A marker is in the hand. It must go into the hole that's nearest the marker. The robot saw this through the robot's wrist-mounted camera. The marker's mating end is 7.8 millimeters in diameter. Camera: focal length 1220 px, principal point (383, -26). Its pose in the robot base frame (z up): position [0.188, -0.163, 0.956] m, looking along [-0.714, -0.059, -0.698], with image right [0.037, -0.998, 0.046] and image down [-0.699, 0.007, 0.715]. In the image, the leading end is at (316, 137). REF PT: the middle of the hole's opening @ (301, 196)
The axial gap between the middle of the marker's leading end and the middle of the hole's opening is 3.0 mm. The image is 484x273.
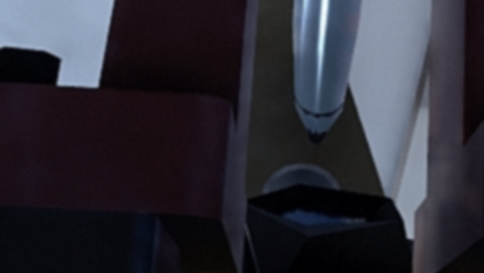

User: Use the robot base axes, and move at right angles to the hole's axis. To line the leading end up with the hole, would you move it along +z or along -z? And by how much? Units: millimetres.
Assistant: +z, 8 mm
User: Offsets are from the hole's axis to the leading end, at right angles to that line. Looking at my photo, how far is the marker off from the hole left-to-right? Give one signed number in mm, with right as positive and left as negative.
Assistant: +2 mm
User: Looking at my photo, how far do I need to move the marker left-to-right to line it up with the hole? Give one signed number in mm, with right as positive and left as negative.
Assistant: -2 mm
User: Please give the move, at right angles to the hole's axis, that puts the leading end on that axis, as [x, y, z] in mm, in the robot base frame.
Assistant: [0.0, 2.2, 7.9]
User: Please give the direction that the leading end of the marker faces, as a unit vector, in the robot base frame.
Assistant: [-1.00, 0.05, -0.02]
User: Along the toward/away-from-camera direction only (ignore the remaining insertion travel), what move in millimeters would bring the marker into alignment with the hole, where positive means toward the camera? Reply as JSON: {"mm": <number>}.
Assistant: {"mm": 8}
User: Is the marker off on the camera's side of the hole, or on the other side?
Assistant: the other side
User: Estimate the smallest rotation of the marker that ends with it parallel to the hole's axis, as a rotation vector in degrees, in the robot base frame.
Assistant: [0, 1, 3]
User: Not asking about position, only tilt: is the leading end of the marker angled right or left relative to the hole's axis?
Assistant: Left
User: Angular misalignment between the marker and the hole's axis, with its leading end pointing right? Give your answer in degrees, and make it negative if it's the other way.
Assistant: -3
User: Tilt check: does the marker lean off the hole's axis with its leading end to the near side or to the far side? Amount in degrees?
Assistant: Far side, 1°
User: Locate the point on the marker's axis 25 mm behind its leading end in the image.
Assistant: (326, 24)
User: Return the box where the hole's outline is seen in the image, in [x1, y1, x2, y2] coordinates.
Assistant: [267, 168, 334, 224]
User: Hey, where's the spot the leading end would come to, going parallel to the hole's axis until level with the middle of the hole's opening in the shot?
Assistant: (316, 150)
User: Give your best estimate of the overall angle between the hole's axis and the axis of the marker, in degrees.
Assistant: 3°
